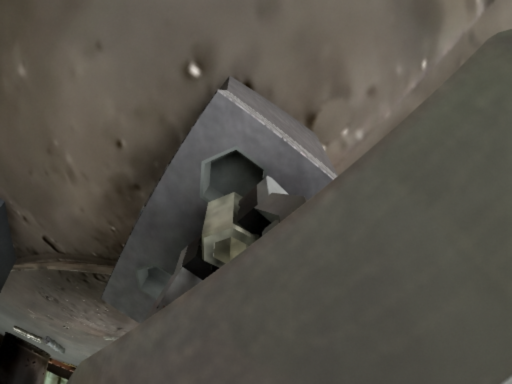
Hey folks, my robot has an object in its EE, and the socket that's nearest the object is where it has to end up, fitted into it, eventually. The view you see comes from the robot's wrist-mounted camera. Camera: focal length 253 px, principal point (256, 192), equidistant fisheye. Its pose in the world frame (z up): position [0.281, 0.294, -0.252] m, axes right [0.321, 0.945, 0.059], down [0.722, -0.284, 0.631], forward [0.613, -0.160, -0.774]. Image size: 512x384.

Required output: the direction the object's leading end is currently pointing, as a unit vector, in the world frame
[0.16, -0.04, -0.99]
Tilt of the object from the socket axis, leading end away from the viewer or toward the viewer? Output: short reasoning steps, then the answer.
Leading end at (232, 216)
20 mm back along its center line: (230, 247)
If it were straight, that would be at (225, 241)
The difference has a component of 4.5 px away from the viewer
At about 2.27 px/mm, that's 4.5 / 2.27 = 2.0 mm
Its tail end leans asin(2.0 / 20) = 6° that way, so its leading end points toward the viewer
Answer: Toward
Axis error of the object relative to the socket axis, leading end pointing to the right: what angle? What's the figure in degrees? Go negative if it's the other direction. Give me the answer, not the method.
-8
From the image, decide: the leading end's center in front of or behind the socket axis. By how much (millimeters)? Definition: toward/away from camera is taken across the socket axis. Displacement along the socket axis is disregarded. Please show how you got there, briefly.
Leading end at (232, 216), socket at (232, 183)
Gap along the axis ≈ 2.9 mm
Pushed straight in, it lands at (233, 213)
Its miss has a component of 28.3 px away from the viewer
Scale that way ≈ 2.14 px/mm
Offset = 28.3 / 2.14 = 13.2 mm
Answer: Behind, 13.2 mm
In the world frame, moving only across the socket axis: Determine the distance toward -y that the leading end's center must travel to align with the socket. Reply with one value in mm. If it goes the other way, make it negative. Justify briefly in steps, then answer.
Move to the right ≈ -4.2 mm, along [0.58, 0.79, 0.19]
Move away from the viewer ≈ -13.2 mm, along [0.75, -0.61, 0.25]
y: -4.2 × 0.79 + -13.2 × -0.61 = 4.7 mm
Answer: -4.7
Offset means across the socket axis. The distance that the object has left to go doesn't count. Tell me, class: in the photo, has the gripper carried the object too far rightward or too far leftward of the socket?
It has carried it too far rightward.
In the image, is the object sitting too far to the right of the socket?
Yes
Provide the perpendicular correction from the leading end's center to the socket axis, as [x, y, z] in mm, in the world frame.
[-12.4, 4.7, -4.1]
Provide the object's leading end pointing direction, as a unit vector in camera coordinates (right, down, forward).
[-0.05, -0.49, 0.87]
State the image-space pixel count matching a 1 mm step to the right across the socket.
2.4
